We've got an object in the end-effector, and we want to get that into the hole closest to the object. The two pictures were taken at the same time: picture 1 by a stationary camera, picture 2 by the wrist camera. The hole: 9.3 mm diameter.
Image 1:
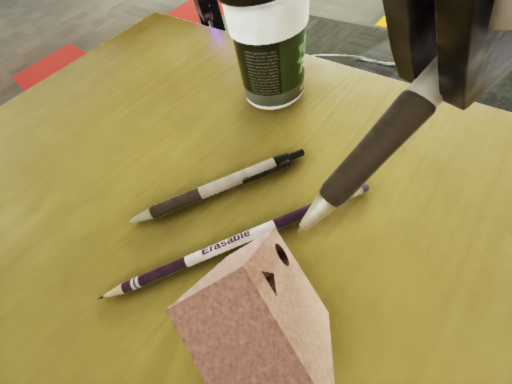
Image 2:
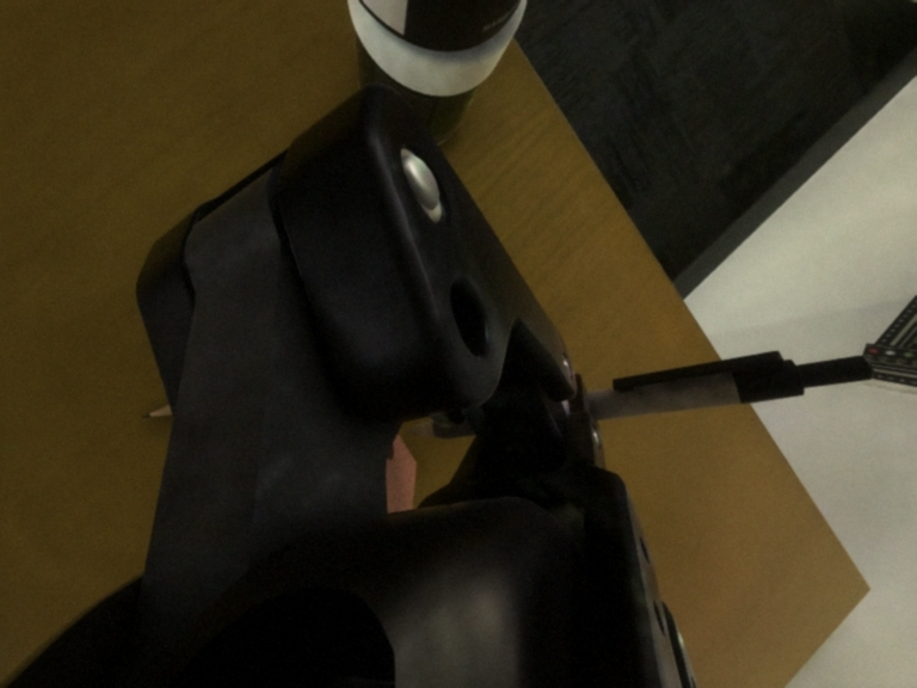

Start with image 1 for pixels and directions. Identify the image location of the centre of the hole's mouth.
(282, 254)

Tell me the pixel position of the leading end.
(298, 232)

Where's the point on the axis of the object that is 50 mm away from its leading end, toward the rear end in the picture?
(399, 120)

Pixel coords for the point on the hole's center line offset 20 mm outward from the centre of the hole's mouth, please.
(328, 228)

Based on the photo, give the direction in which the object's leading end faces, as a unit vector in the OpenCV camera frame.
[-0.50, 0.73, 0.46]

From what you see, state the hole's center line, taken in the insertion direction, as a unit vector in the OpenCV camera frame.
[-0.81, 0.53, 0.25]

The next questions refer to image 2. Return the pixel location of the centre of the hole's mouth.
(389, 449)

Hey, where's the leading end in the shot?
(406, 431)

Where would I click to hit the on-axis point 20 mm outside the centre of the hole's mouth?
(432, 441)

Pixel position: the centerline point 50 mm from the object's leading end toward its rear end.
(505, 417)

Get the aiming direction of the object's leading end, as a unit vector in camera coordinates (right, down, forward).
[-0.80, 0.24, 0.55]

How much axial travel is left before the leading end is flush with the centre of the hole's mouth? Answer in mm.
9 mm

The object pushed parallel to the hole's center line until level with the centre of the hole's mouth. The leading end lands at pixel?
(388, 435)

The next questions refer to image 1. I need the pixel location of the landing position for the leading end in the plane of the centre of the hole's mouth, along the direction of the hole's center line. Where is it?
(279, 243)

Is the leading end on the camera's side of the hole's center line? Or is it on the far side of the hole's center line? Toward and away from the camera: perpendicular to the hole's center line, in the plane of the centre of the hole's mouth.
Far side

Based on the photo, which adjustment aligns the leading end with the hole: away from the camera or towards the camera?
Towards

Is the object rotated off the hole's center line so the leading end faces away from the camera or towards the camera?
Away

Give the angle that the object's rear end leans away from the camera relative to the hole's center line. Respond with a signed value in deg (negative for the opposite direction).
-19

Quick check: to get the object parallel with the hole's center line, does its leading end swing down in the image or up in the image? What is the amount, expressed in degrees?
Up, 15°
